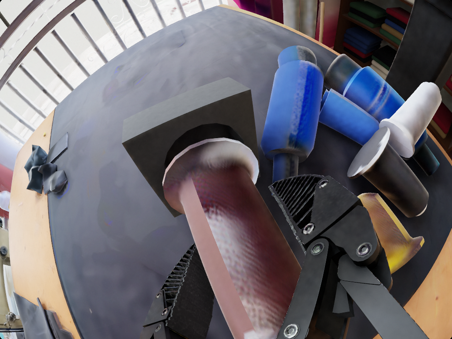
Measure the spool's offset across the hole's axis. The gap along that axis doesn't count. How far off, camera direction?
5.6 mm too close to the camera.

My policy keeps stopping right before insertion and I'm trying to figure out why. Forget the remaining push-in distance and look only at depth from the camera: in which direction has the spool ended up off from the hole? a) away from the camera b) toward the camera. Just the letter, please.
b

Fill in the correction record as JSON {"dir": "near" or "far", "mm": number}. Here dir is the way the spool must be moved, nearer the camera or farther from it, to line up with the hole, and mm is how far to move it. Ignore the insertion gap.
{"dir": "far", "mm": 5.6}

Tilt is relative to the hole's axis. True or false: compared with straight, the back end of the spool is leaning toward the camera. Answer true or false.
true

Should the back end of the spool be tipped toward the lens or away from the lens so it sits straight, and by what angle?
Away from the lens, 3°

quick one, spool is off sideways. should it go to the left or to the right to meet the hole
to the right

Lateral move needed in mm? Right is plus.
3.9 mm

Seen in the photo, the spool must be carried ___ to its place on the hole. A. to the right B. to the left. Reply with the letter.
A

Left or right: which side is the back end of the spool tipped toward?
Left

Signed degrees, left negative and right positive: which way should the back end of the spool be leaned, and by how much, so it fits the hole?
+4°

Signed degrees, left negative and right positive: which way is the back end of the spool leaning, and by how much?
-4°
